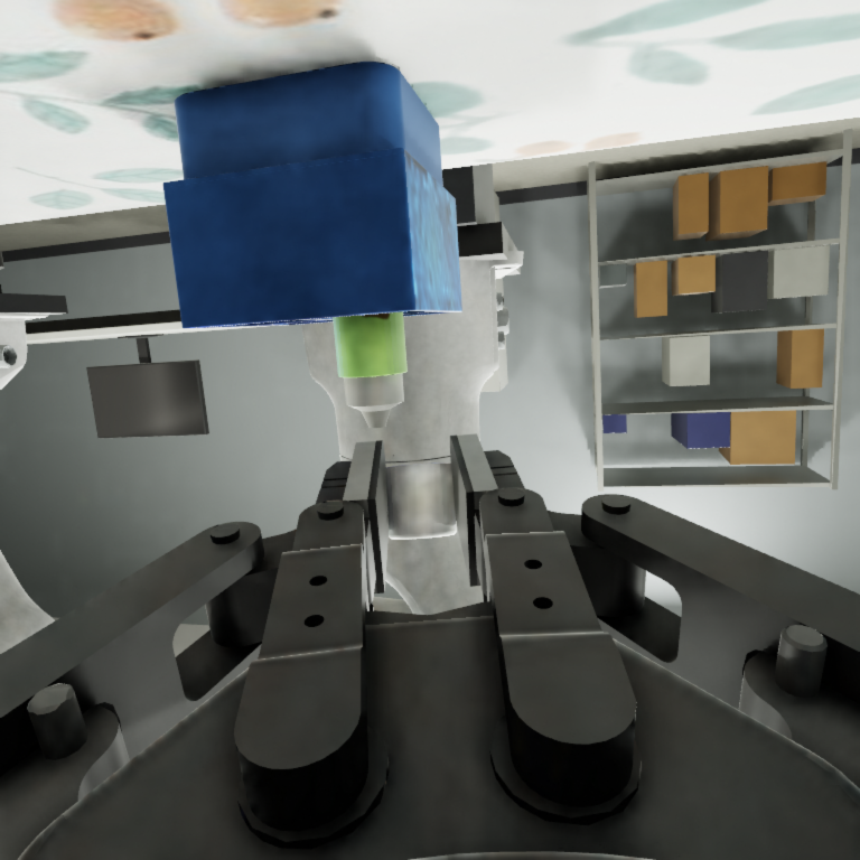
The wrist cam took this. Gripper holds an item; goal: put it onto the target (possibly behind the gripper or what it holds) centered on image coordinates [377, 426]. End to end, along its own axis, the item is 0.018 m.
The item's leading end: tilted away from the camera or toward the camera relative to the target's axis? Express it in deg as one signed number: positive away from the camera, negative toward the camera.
+16.5
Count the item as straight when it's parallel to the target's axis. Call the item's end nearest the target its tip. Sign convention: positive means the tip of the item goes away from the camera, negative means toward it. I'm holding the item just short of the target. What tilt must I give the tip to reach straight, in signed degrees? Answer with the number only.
-16.5
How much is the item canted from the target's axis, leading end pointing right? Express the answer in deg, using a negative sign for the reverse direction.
+0.9
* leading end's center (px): (417, 465)
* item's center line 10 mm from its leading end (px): (420, 504)
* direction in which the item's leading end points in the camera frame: [-0.07, -0.99, 0.12]
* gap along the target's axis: 10.9 mm
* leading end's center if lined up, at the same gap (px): (380, 466)
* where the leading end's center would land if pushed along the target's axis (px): (414, 425)
